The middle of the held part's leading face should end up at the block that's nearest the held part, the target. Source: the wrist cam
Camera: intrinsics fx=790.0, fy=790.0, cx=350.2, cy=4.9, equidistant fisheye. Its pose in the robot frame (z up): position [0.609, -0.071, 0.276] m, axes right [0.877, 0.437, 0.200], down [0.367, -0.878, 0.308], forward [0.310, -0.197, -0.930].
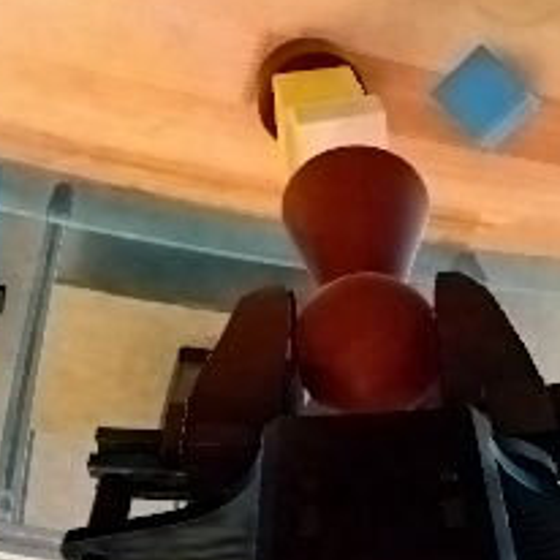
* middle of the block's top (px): (345, 157)
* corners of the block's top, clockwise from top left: (296, 124), (386, 110), (390, 187), (305, 202)
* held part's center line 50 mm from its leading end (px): (364, 330)
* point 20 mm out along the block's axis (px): (358, 189)
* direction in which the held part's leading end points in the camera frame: [-0.03, -0.30, 0.95]
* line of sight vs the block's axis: 31 deg
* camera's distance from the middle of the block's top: 25.3 cm
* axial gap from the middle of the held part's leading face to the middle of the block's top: 42 mm
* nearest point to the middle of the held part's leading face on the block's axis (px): (375, 231)
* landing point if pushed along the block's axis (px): (327, 135)
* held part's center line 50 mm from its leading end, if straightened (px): (403, 329)
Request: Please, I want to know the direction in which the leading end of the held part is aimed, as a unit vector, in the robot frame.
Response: [0.15, 0.06, -0.99]
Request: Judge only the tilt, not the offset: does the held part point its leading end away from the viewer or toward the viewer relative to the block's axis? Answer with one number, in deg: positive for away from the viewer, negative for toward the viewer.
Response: 4
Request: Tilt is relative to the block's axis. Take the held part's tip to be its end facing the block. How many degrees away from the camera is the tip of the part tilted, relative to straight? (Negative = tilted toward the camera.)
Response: 4°
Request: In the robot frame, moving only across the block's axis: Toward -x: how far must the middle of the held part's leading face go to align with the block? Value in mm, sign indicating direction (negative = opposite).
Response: -9
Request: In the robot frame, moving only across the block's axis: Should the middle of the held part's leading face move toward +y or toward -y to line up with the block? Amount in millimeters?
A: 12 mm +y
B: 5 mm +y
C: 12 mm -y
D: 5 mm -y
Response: D
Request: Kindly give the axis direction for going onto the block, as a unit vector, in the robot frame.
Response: [0.00, 0.00, -1.00]
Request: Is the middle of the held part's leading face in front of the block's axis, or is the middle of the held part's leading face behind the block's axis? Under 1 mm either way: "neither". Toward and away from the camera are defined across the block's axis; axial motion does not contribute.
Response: in front
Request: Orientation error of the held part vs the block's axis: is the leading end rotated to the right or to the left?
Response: right
